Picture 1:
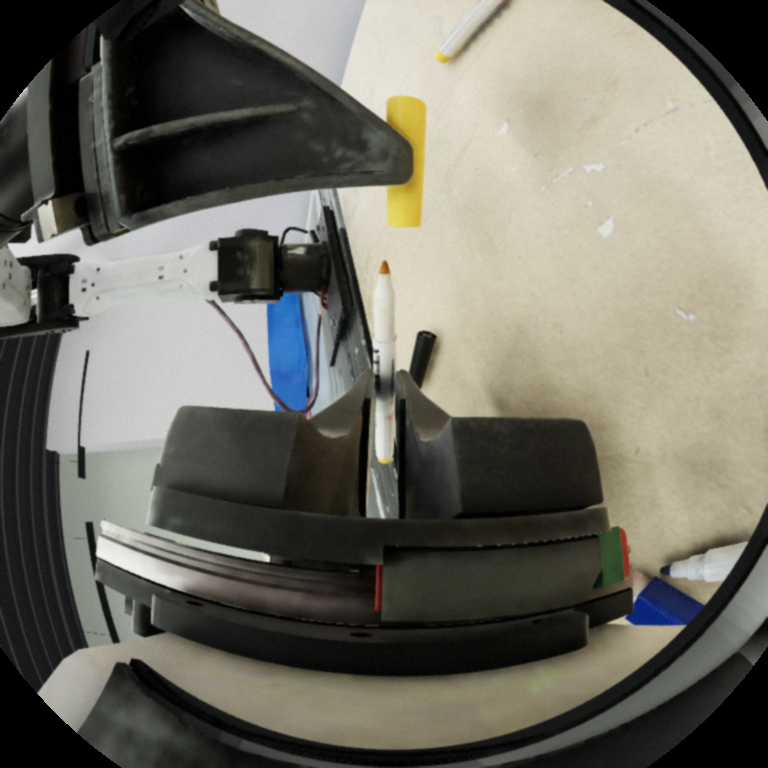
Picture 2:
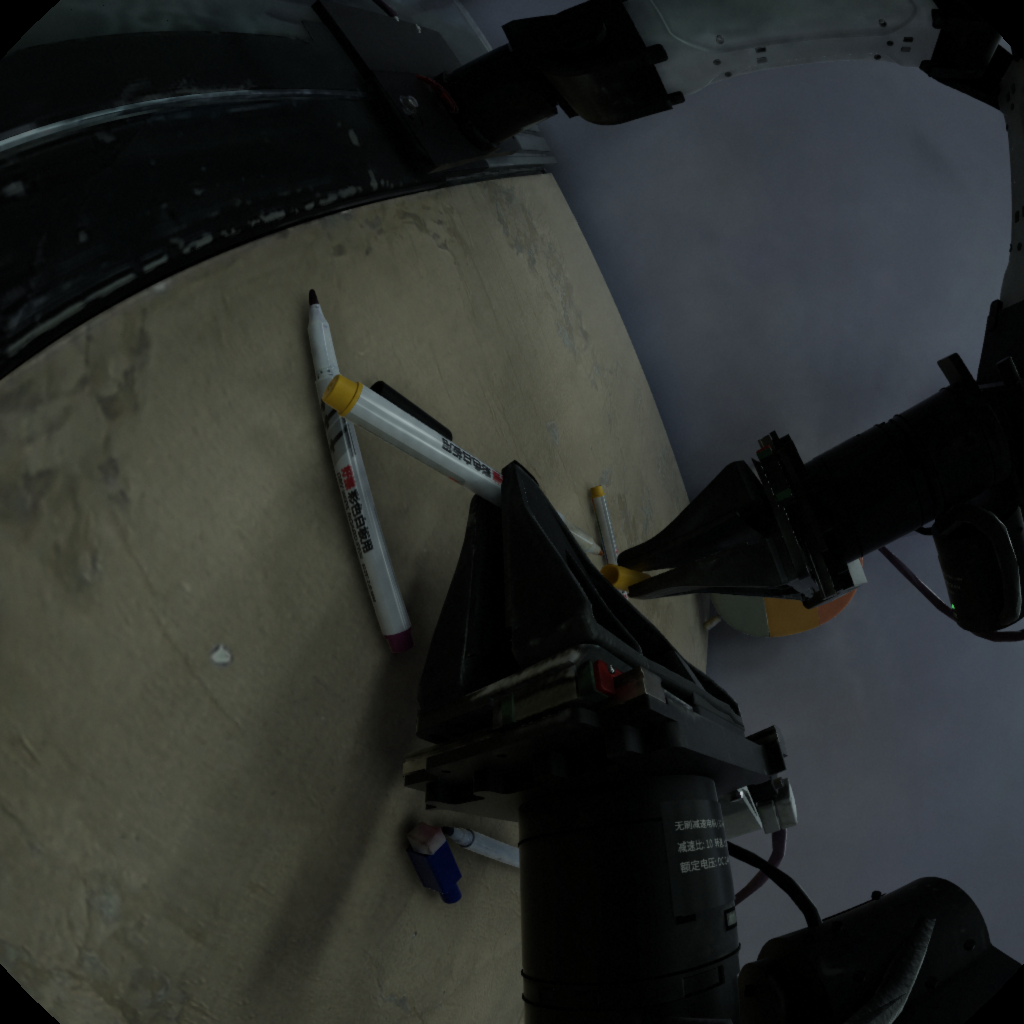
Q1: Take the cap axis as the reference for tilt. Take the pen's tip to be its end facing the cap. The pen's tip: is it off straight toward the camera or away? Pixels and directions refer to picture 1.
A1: Toward, by 12°.
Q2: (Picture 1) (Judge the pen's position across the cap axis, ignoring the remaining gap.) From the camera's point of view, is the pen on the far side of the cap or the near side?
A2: The far side
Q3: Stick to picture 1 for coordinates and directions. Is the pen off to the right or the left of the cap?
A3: It's off to the left.
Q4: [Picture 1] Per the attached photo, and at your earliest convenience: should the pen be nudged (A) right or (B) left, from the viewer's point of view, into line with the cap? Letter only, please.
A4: A
